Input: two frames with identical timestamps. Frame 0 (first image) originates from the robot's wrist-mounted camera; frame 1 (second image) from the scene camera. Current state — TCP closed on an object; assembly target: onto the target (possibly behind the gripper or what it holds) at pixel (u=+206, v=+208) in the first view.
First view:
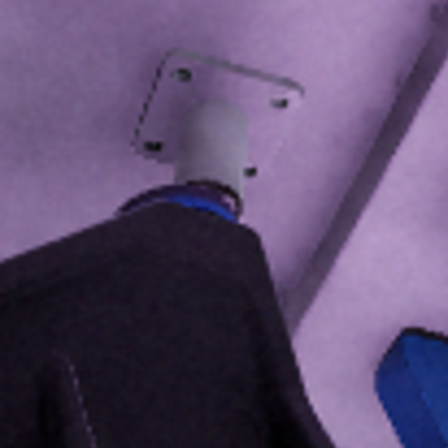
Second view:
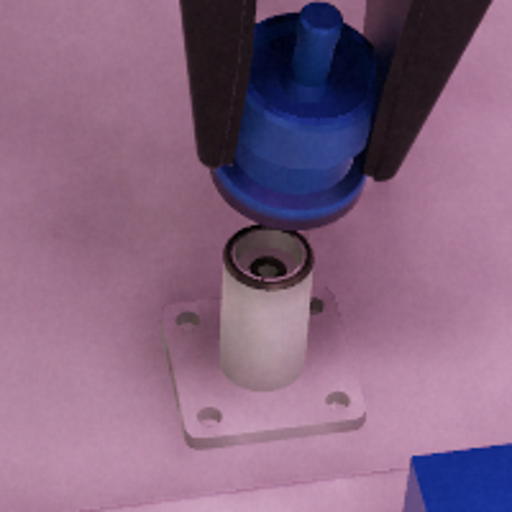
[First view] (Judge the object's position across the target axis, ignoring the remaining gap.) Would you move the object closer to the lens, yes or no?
No
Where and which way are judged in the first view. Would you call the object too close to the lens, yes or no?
Yes
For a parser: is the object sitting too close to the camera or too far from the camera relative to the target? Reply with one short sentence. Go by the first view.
It is too close to the camera.
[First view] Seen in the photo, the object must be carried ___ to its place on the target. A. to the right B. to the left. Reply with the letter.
A
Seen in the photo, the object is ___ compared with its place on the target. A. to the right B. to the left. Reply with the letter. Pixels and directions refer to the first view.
B
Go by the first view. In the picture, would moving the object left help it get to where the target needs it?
No
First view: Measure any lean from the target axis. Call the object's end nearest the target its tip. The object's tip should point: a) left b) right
b
